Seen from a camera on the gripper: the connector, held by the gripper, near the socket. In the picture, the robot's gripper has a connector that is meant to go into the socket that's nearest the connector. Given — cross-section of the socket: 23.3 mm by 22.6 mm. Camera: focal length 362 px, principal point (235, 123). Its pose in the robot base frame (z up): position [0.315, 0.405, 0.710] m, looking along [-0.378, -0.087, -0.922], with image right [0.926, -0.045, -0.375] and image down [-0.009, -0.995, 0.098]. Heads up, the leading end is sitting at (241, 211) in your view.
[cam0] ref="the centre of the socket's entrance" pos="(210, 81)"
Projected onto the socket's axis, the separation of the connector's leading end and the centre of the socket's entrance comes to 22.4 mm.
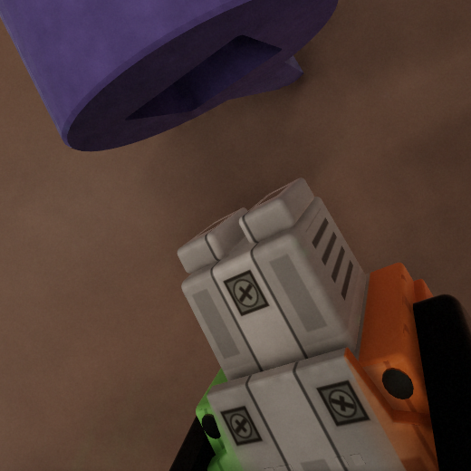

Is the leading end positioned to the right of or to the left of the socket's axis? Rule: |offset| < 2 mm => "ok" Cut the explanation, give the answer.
Left
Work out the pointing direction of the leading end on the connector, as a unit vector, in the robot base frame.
[-0.49, 0.87, -0.03]
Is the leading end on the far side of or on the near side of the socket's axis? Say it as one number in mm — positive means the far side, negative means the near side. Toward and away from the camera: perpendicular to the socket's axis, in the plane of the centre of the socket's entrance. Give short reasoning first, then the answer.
Leading end at (241, 211), socket at (210, 81)
Gap along the axis ≈ 22.4 mm
Pushed straight in, it lands at (182, 105)
Its miss has a component of 7.4 px to the far side
Scale that way ≈ 1.28 px/mm
Offset = 7.4 / 1.28 = 5.8 mm
=> 5.8
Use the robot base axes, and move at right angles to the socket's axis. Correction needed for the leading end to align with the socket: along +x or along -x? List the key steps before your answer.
Move right ≈ 6.5 mm, along [0.79, 0.44, -0.43]
Move to the far side ≈ -5.8 mm, along [-0.37, -0.21, -0.90]
x: 6.5 × 0.79 + -5.8 × -0.37 = 7.3 mm
=> +x
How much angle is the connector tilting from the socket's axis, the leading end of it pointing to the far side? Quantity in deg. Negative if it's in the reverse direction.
1
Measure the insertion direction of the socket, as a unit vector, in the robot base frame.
[-0.49, 0.87, 0.00]
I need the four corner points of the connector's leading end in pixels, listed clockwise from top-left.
(173, 251), (214, 221), (303, 175), (279, 198)
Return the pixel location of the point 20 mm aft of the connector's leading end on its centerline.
(297, 315)
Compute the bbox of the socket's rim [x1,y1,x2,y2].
[122, 33, 283, 120]
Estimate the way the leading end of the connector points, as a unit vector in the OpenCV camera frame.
[-0.49, -0.86, 0.13]
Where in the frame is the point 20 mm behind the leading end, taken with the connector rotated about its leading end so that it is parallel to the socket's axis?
(297, 313)
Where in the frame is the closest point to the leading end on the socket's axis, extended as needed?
(275, 196)
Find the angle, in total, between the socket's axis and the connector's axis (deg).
2
